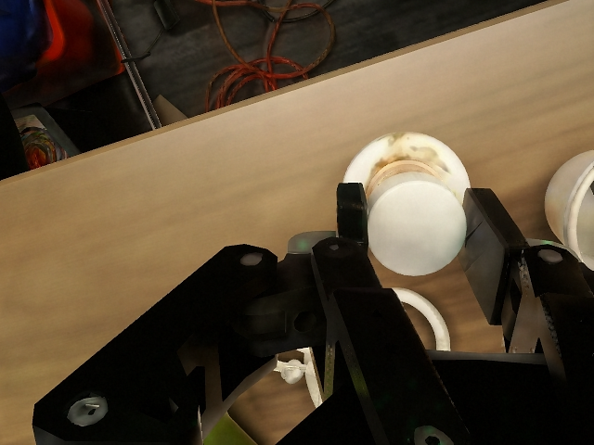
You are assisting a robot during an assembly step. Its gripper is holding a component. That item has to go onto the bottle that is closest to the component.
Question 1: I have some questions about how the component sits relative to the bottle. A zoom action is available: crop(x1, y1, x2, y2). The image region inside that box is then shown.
crop(320, 120, 480, 280)
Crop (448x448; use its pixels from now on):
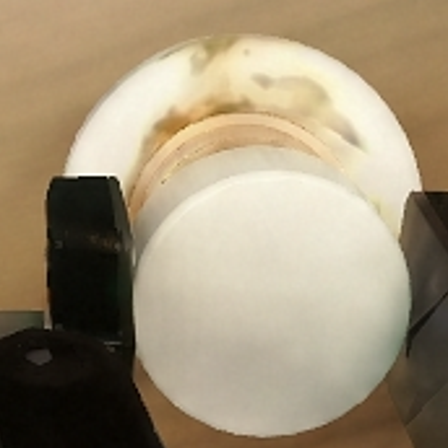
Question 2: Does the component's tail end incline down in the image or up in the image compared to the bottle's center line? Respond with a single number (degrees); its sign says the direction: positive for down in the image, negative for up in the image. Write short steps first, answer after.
Leading end at (253, 277)
10 mm back along its center line: (268, 304)
If it were straight, that would be at (257, 293)
The difference has a component of 11.4 px down in the image
At about 10.37 px/mm, that's 11.4 / 10.37 = 1.1 mm
Its tail end leans asin(1.1 / 10) = 6° that way, so its leading end points up in the image
Answer: 6
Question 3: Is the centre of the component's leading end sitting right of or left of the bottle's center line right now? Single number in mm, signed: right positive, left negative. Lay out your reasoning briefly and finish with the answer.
Leading end at (253, 277), bottle at (246, 237)
Gap along the axis ≈ 8.6 mm
Pushed straight on, it lands at (250, 266)
Its miss has a component of 4.9 px right
Scale that way ≈ 9.65 px/mm
Offset = 4.9 / 9.65 = 0.5 mm
Answer: 0.5
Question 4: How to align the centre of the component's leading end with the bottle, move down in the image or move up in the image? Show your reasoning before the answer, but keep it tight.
Leading end at (253, 277), bottle at (246, 237)
Gap along the axis ≈ 8.6 mm
Pushed straight on, it lands at (250, 266)
Its miss has a component of 28.1 px down in the image
Scale that way ≈ 9.37 px/mm
Offset = 28.1 / 9.37 = 3.0 mm
Answer: Up
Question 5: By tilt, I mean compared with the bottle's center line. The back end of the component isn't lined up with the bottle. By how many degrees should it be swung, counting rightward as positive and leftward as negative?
-6°
